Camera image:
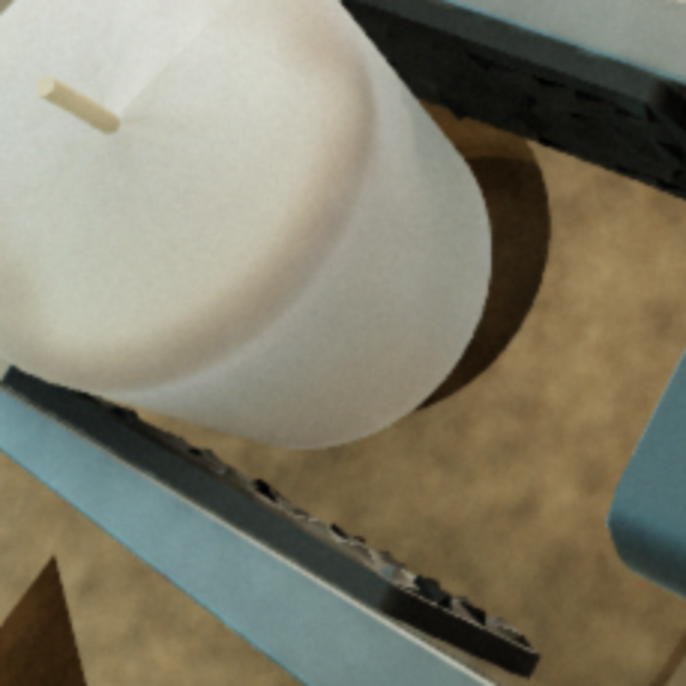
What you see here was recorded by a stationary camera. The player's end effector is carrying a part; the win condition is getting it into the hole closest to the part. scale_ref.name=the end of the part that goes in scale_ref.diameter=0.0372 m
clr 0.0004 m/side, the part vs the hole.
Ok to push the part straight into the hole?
Not yet. Shift the part 3 mm to the left and 9 mm toward the top of the picture. Then guide it straight in.
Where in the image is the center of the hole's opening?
(381, 241)
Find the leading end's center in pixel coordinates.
(332, 275)
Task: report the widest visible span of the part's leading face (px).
355
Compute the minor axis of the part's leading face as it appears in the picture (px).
302
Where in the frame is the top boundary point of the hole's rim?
(388, 76)
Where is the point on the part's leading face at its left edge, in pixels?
(176, 288)
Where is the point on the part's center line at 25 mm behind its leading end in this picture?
(212, 193)
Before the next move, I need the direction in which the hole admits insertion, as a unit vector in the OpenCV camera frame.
[0.29, 0.39, 0.87]
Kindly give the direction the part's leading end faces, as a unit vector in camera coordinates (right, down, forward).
[0.29, 0.41, 0.86]
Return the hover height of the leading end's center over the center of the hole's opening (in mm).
20
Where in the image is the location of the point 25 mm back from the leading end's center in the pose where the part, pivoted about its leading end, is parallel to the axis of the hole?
(212, 199)
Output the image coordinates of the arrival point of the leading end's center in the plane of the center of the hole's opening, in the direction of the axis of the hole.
(407, 322)
